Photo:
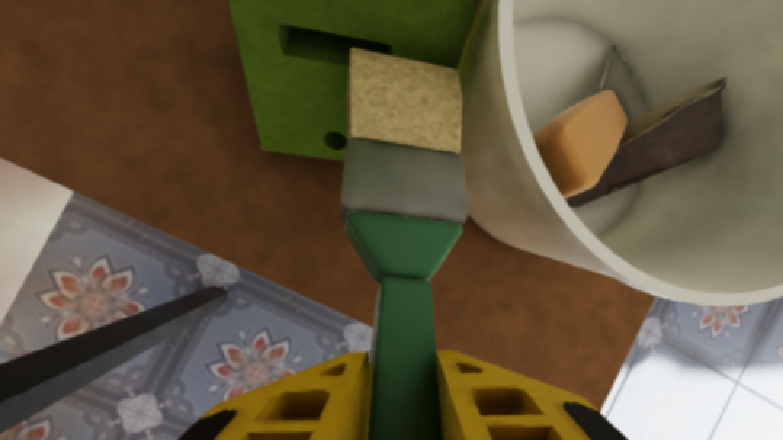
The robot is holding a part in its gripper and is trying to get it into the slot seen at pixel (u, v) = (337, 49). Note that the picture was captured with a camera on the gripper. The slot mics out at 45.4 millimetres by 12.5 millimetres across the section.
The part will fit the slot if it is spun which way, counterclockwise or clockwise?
counterclockwise

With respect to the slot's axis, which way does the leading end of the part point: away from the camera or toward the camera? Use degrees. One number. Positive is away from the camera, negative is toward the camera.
-5

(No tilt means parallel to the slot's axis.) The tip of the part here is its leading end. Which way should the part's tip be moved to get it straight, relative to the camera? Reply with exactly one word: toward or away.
away

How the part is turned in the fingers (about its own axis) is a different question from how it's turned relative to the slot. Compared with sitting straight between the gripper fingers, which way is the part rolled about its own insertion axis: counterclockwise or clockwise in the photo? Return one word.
clockwise

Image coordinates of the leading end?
(404, 63)

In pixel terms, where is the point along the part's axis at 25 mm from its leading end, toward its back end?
(404, 109)

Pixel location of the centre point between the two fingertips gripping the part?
(401, 366)

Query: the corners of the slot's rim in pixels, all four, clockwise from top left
(277, 22), (393, 45), (389, 73), (281, 54)

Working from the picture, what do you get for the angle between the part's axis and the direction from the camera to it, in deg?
37

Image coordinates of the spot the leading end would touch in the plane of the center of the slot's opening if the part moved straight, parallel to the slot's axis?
(404, 51)

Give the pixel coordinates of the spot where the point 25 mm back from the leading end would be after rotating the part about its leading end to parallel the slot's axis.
(405, 105)

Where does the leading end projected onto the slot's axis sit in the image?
(335, 62)
